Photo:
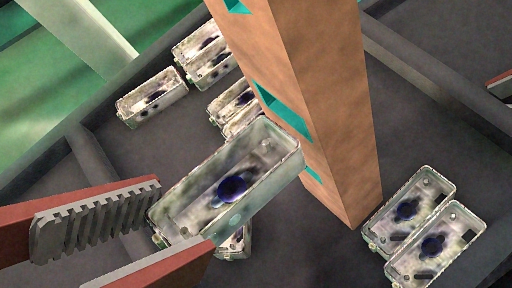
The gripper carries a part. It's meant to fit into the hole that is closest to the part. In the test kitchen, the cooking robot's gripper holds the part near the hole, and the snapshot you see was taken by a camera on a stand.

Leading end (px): (287, 136)
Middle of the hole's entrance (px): (282, 111)
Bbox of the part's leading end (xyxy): [265, 111, 309, 161]
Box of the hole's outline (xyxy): [254, 82, 309, 140]
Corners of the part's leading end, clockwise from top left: (265, 111), (302, 139), (309, 161), (274, 134)
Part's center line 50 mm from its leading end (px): (182, 227)
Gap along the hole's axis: 8 mm
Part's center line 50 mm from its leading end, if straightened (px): (189, 233)
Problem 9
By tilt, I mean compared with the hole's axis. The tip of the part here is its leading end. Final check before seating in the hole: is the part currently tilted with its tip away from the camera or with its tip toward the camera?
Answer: It is tilted with its tip 7° away from the camera.
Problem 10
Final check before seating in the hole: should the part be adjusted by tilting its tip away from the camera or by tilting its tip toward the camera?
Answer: It should be adjusted by tilting its tip 7° toward the camera.
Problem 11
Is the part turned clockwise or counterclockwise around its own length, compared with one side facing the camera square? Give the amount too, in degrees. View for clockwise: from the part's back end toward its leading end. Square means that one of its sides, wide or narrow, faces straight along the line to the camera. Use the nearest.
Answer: Counterclockwise, 35 degrees
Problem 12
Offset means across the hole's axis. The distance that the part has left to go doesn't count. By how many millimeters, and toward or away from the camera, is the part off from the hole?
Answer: 10 mm toward the camera.
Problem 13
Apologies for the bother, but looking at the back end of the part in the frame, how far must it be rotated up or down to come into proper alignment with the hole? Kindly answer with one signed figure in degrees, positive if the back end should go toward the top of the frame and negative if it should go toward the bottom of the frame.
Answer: -3°
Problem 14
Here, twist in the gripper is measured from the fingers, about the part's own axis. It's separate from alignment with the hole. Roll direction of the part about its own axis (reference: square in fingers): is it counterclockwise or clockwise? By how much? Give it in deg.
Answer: Counterclockwise, 9 degrees
